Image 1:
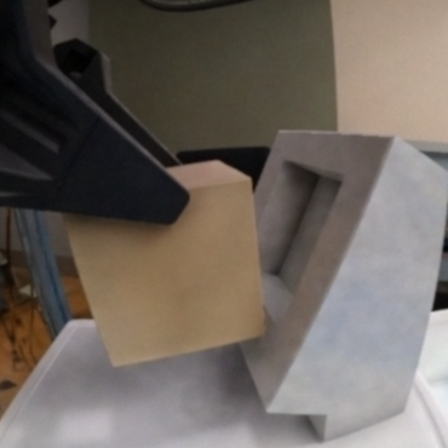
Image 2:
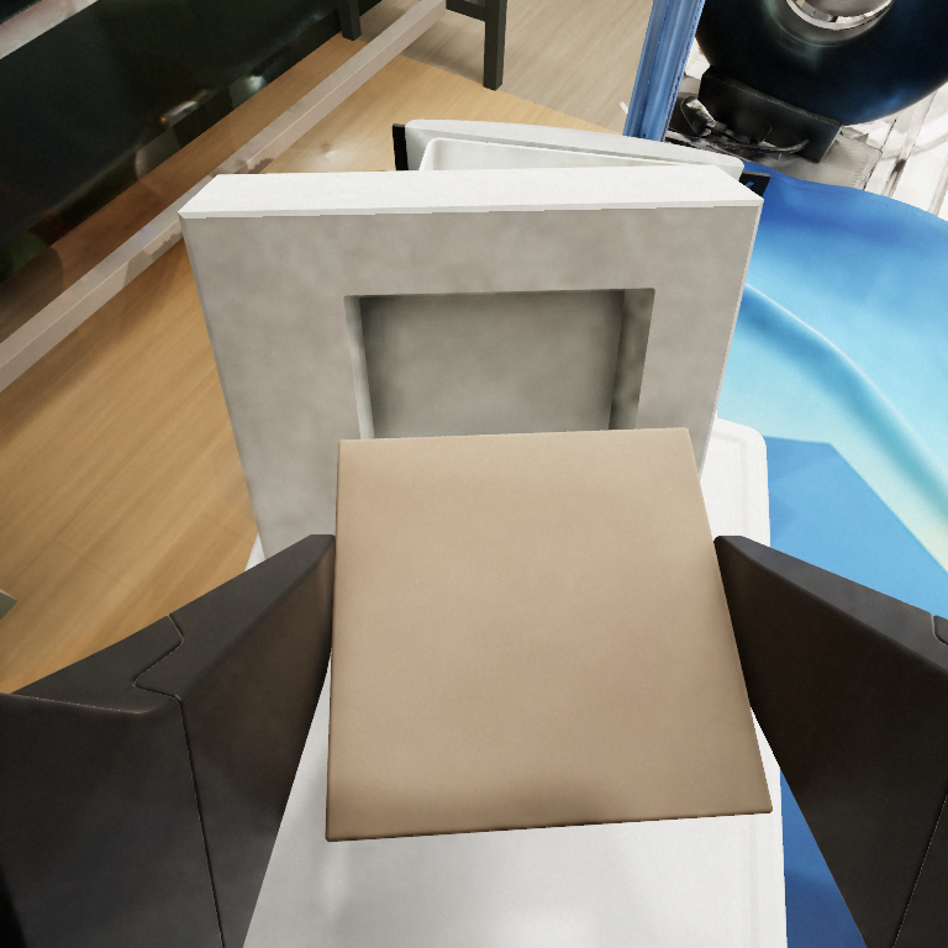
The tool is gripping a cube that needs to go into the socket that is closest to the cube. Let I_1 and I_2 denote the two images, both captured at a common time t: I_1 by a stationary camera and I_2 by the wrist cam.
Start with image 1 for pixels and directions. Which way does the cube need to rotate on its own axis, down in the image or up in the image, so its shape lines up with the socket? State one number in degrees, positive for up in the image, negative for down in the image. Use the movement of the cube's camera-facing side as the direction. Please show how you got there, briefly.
Across its leading end, its midline runs from (231, 166) to (246, 298)
Matched to the socket, that would run from (231, 166) to (246, 299)
So it's rolled about 1° down in the image
Answer: 1
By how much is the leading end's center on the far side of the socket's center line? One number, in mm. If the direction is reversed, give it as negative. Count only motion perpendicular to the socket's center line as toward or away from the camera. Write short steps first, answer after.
Image 1: leading end at (239, 237), socket at (282, 230)
Image 2: leading end at (503, 503), socket at (498, 425)
Let g be the gap along the axis, d the offset away from image 1's camera, and s the offset downward in image 1
s ≈ 8.2 mm
In image 1 it looks 16.0 mm out along the axis: 0.91 g + 0.41 d - 0.01 s = 16.0
In image 2 it looks -1.1 mm across the axis (right is positive): -1.0 d + 0.07 s = -1.1
Solving: g = 16.9 mm, d = 1.7 mm
Answer: 1.7
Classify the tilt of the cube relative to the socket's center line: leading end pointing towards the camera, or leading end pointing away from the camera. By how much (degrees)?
towards, 5°
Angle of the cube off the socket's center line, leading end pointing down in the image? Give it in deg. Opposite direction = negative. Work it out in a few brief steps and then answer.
Leading end at (239, 237)
50 mm back along its center line: (119, 260)
If it were straight, that would be at (120, 201)
The difference has a component of 58.7 px down in the image
At about 2.55 px/mm, that's 58.7 / 2.55 = 23.0 mm
Its back end leans asin(23.0 / 50) = 27° that way, so its leading end points up in the image
Answer: -27
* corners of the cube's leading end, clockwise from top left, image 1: (218, 160), (251, 177), (266, 335), (232, 272)
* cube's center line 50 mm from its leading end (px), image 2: (526, 769)
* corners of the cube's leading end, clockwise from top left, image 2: (337, 438), (688, 425), (615, 547), (374, 558)
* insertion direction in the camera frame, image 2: [-0.04, -0.59, 0.81]
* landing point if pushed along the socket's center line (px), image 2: (498, 456)
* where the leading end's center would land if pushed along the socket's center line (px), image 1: (274, 248)
